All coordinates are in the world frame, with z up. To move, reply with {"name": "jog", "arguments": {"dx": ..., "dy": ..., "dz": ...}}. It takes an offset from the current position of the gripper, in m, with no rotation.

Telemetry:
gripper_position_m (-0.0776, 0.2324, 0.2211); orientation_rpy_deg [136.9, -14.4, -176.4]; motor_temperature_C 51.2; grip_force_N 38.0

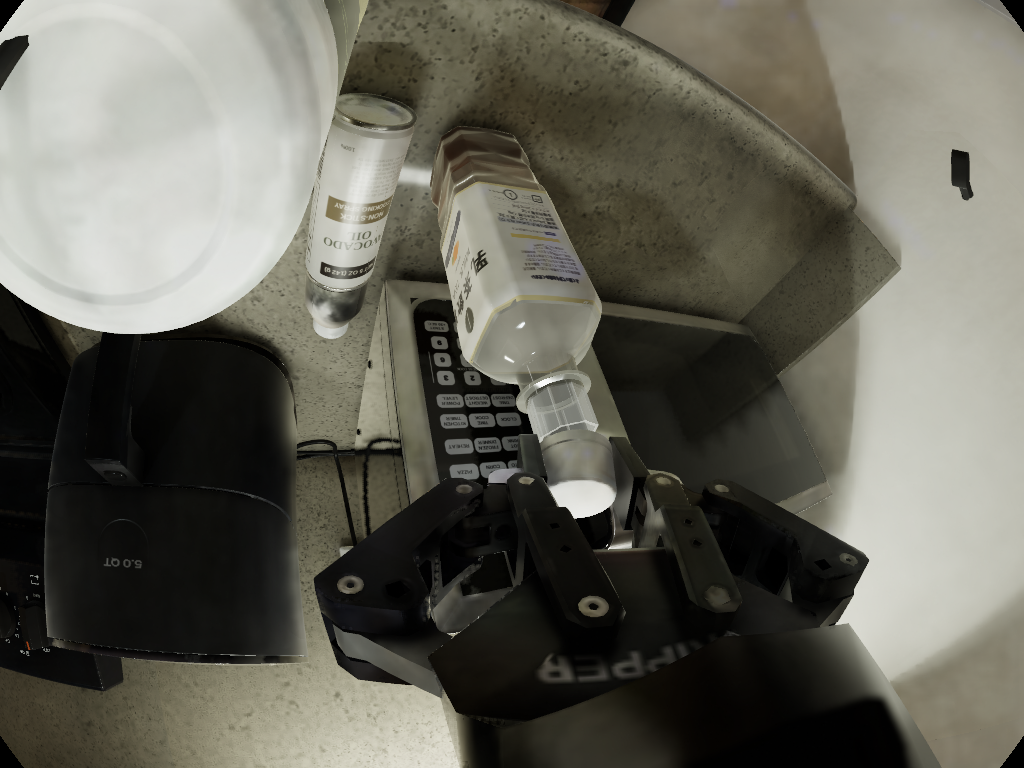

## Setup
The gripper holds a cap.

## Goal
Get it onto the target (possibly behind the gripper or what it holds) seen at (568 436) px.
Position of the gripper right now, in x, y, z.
(-0.0776, 0.2324, 0.2211)
